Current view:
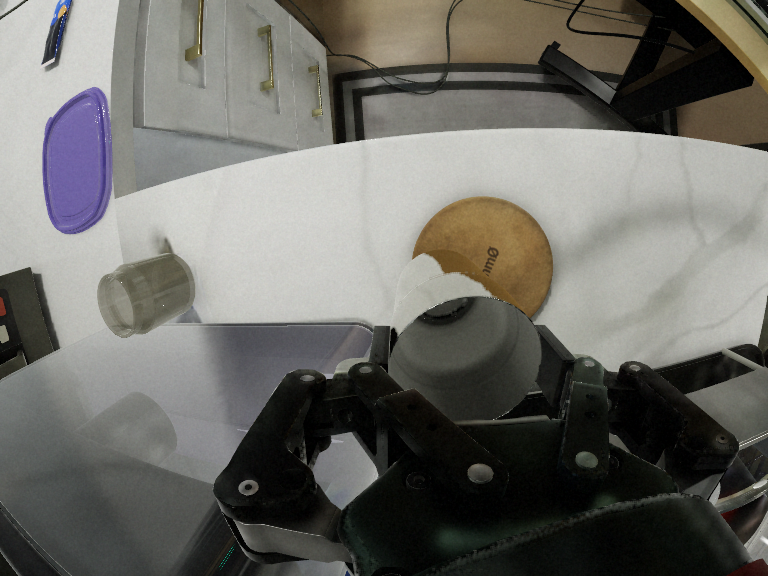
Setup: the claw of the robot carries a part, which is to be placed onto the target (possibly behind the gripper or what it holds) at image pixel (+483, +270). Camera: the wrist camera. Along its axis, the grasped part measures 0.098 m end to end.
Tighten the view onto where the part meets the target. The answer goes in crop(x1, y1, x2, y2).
crop(210, 60, 590, 440)
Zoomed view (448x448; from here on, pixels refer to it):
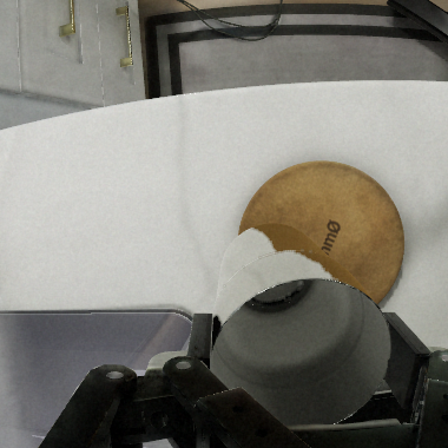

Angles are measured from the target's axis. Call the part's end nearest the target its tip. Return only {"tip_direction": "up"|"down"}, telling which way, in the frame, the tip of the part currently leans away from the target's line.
{"tip_direction": "up"}

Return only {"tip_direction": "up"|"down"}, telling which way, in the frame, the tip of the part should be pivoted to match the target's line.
{"tip_direction": "down"}

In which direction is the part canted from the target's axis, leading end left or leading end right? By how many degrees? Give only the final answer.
10 degrees left

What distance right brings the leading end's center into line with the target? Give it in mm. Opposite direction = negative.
+30.1

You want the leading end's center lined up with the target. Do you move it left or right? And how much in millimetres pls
30.1 mm right

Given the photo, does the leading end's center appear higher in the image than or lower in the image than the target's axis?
Lower

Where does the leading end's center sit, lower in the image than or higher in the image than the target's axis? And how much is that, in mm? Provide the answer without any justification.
10.8 mm lower

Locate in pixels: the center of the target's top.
(322,247)

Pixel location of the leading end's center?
(269,267)

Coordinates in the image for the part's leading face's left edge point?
(227,268)

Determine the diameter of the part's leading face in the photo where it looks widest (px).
84

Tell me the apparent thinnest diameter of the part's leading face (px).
78

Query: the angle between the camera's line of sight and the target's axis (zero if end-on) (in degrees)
13

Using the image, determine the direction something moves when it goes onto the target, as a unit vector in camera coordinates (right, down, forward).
[0.20, -0.26, 0.95]

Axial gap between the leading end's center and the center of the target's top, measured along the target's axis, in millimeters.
Can't tell exactly when looking along the axis: about 4 to 29 mm. A side view would help.

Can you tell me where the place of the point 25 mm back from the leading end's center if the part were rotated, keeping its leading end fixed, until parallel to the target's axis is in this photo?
(267,280)

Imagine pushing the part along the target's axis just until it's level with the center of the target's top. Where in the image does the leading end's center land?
(270,263)
